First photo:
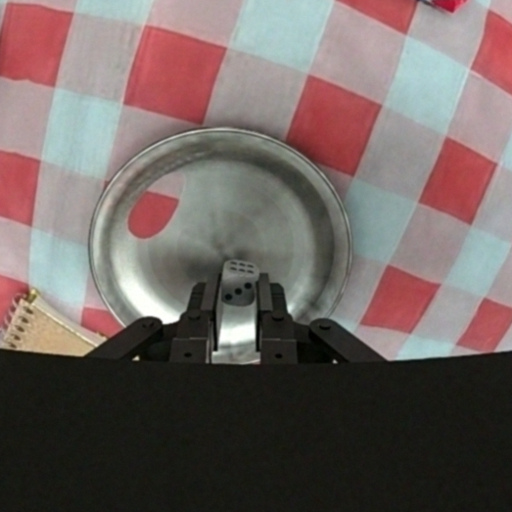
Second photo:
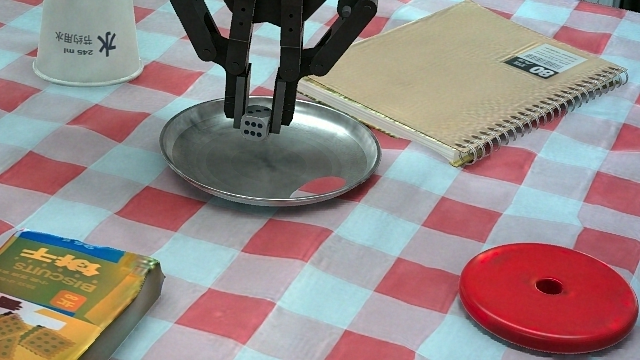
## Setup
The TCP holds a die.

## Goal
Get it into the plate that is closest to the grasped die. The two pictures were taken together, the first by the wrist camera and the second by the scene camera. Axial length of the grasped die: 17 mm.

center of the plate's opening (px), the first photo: [219, 261]
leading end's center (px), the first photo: [238, 275]
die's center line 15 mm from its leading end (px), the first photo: [238, 289]
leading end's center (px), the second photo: [256, 135]
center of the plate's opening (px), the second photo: [270, 145]
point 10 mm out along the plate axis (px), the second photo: [271, 131]
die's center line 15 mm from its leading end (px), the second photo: [258, 113]
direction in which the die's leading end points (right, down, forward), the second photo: [-0.11, 0.87, 0.49]
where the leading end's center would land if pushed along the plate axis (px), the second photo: [255, 139]
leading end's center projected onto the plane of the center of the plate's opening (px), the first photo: [238, 272]

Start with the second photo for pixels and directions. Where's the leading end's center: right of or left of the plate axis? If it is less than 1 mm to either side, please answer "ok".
left

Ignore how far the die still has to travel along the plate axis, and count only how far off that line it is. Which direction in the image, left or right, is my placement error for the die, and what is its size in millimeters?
Left, 9 mm

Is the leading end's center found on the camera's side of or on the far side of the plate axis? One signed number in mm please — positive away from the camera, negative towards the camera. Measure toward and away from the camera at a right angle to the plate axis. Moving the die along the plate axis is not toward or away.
7

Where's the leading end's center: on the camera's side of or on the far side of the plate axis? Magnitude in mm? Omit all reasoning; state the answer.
far side, 7 mm

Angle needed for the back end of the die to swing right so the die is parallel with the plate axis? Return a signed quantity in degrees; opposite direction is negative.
-1.3

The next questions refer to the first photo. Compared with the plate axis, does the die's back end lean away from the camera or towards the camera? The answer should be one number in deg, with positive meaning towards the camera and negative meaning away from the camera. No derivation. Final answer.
0.3
